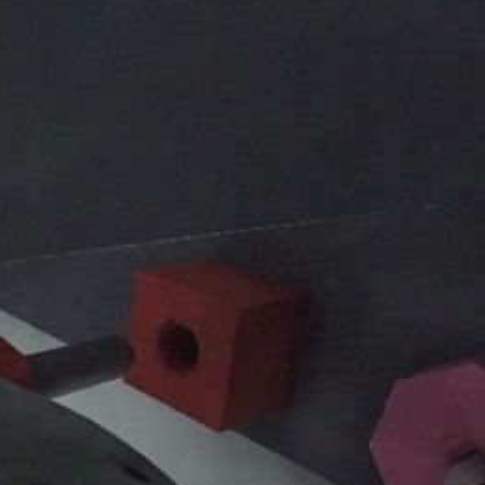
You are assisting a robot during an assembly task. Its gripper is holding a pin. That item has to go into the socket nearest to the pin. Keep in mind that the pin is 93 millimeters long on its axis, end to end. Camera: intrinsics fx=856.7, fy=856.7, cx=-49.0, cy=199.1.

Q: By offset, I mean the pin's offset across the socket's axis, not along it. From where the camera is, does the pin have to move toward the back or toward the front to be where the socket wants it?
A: front
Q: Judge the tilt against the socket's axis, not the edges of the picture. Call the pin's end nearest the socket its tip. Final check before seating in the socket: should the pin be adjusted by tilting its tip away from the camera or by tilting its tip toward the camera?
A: It should be adjusted by tilting its tip 12.8° toward the camera.
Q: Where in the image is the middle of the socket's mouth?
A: (176, 348)
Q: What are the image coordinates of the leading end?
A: (123, 353)
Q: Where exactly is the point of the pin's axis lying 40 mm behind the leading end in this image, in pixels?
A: (24, 380)
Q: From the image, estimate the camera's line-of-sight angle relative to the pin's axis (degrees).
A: 32.1°
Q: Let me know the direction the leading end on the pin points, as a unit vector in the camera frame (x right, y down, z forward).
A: [0.67, -0.01, 0.74]
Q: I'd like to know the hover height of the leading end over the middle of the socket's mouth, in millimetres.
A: 16.4 mm
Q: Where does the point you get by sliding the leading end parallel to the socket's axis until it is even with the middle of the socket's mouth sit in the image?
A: (168, 343)
